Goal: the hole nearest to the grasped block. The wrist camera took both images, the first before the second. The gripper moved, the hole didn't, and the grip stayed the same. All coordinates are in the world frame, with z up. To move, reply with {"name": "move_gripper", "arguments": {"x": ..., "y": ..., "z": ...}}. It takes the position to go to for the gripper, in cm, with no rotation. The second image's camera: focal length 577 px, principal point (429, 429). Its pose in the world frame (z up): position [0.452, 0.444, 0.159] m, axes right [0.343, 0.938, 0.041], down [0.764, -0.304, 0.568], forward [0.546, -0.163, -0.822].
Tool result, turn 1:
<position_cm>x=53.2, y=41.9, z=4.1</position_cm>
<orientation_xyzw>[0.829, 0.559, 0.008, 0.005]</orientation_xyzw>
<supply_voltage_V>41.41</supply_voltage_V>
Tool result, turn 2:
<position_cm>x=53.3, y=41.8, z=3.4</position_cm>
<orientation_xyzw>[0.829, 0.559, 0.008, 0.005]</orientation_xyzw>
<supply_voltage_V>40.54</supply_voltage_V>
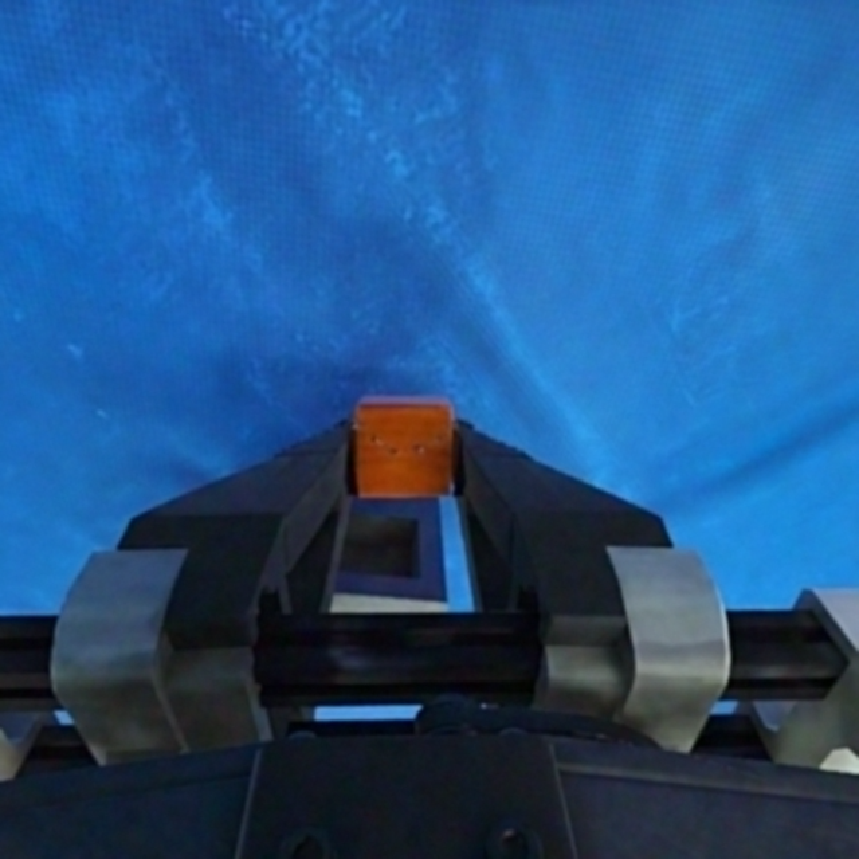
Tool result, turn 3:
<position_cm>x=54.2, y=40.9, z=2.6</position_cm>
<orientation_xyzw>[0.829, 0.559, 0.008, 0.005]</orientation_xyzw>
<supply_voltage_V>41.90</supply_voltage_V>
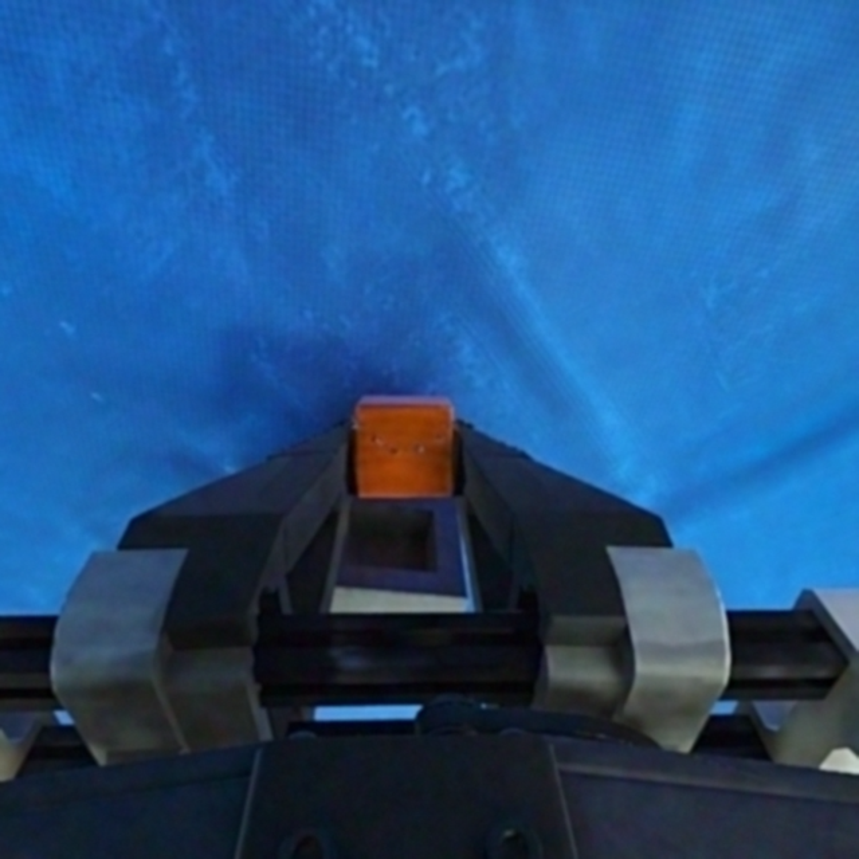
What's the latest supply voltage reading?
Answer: 41.90 V
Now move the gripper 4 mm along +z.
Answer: {"name": "move_gripper", "arguments": {"x": 54.2, "y": 40.9, "z": 3.0}}
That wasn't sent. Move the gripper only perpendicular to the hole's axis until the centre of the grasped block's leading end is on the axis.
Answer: {"name": "move_gripper", "arguments": {"x": 54.2, "y": 40.9, "z": 2.6}}
